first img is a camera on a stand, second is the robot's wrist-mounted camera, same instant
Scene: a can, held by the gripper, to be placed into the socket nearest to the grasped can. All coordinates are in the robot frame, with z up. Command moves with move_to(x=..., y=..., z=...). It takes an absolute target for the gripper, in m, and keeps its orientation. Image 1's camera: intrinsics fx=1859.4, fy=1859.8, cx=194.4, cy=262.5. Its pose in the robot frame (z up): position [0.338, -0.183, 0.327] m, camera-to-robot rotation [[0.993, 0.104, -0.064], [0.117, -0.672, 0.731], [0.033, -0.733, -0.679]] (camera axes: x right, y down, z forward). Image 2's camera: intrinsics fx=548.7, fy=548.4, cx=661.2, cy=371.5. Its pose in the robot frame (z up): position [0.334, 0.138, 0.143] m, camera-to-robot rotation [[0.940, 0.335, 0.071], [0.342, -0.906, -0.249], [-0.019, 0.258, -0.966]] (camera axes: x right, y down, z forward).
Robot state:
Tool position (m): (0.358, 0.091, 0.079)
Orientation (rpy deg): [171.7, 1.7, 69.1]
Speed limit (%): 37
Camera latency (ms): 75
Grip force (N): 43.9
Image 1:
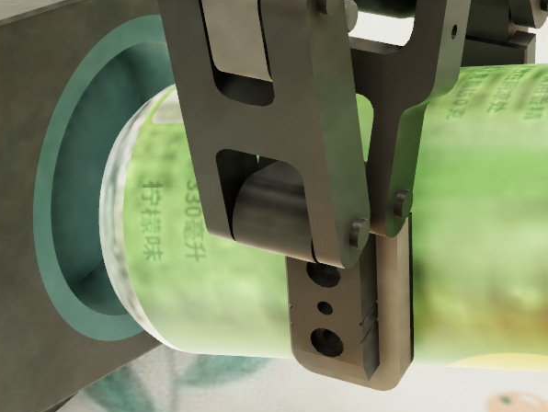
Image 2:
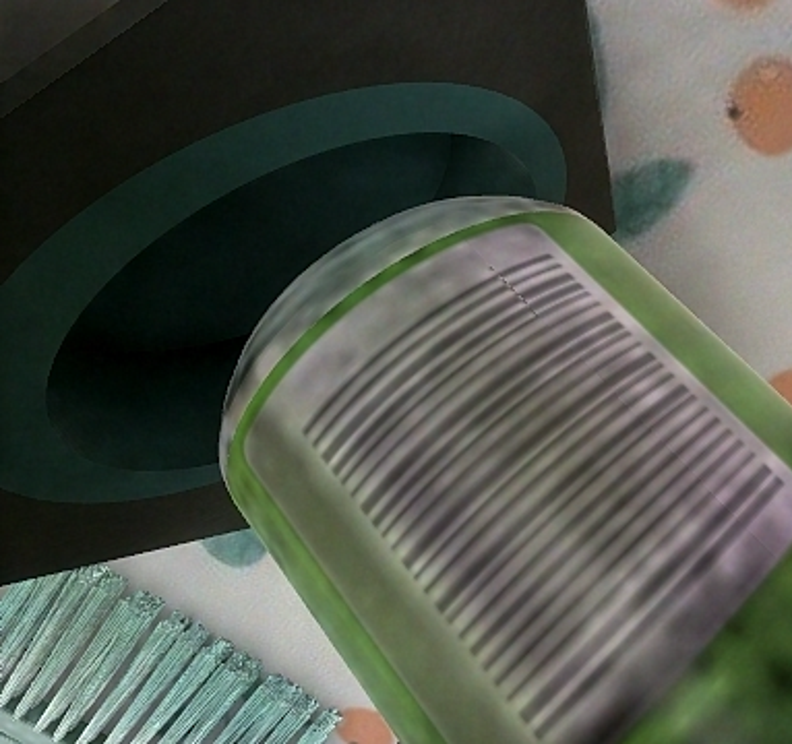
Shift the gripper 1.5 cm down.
move_to(x=0.358, y=0.091, z=0.064)
